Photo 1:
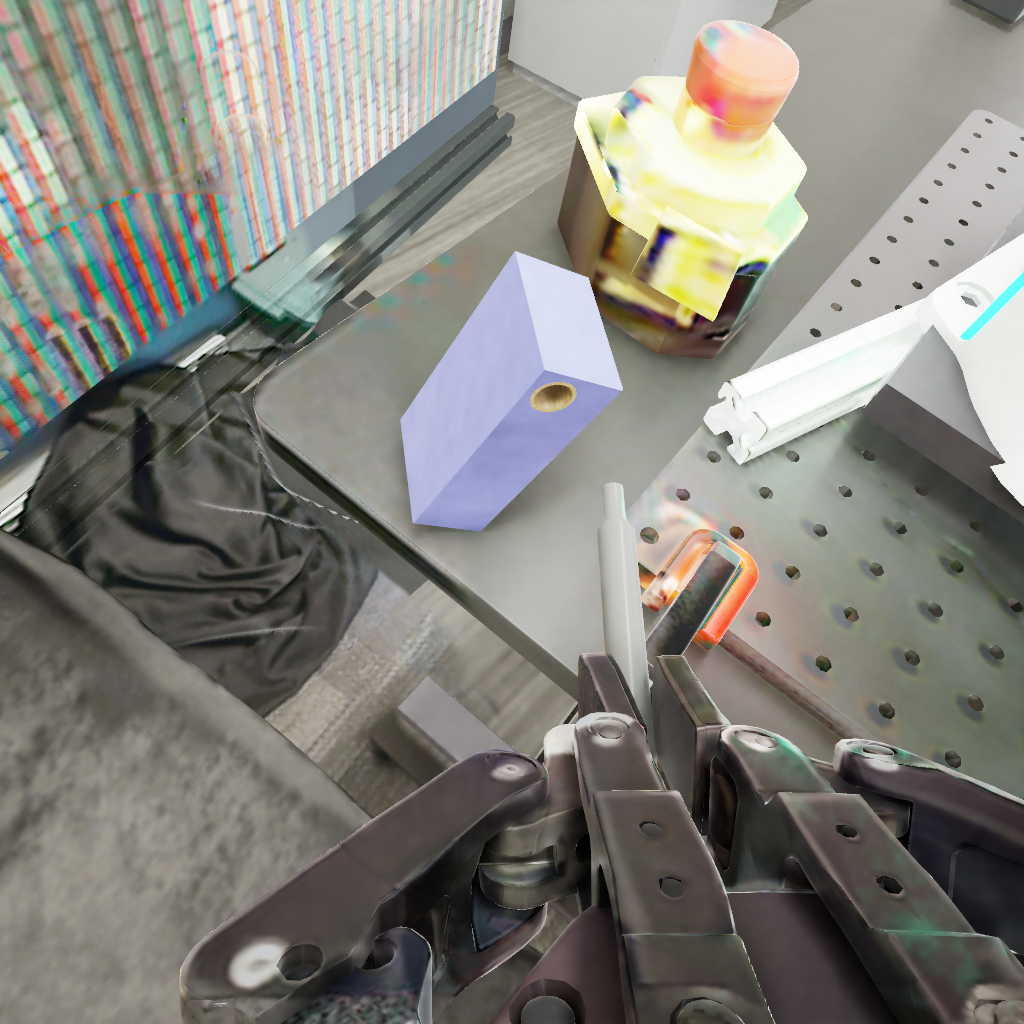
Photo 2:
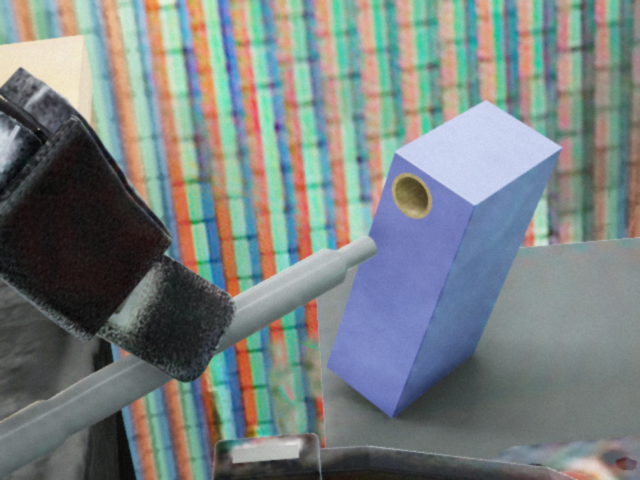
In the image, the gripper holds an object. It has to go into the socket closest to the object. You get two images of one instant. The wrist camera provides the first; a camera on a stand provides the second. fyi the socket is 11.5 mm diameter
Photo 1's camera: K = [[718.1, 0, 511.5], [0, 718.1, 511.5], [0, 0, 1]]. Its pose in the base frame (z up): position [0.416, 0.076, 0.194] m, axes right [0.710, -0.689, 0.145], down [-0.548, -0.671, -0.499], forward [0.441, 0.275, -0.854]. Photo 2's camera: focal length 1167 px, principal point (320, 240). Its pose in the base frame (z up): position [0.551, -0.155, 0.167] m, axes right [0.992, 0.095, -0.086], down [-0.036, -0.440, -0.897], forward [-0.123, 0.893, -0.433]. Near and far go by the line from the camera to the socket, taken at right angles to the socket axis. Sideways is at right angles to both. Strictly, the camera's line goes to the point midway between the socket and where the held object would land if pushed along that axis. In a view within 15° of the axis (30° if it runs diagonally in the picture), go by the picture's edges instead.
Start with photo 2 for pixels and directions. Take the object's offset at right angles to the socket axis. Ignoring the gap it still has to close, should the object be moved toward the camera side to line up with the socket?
No

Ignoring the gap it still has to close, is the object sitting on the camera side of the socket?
Yes

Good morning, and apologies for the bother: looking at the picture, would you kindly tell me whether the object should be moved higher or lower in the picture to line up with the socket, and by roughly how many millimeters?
Higher, by 5.3 mm

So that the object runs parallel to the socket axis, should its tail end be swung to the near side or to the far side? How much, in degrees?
Near side, 9°

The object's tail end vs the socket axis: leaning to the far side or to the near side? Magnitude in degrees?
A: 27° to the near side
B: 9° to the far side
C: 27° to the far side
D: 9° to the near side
B
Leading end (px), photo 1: (612, 487)
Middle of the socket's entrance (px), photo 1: (553, 397)
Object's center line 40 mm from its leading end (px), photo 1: (623, 628)
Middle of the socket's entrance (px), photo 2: (411, 195)
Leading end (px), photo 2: (369, 245)
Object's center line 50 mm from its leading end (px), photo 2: (216, 330)
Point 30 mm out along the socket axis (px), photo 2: (345, 236)
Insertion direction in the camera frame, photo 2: [0.64, -0.38, 0.67]
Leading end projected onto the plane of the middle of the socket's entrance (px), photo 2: (440, 200)
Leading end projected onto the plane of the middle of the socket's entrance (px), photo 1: (585, 394)

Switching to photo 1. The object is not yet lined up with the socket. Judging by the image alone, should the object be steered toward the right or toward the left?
Toward the left

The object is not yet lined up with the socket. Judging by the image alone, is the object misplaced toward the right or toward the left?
Toward the right

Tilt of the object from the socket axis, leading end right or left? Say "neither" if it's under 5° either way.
Right

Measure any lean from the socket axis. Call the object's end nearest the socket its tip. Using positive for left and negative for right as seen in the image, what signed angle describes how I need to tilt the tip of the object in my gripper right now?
9°
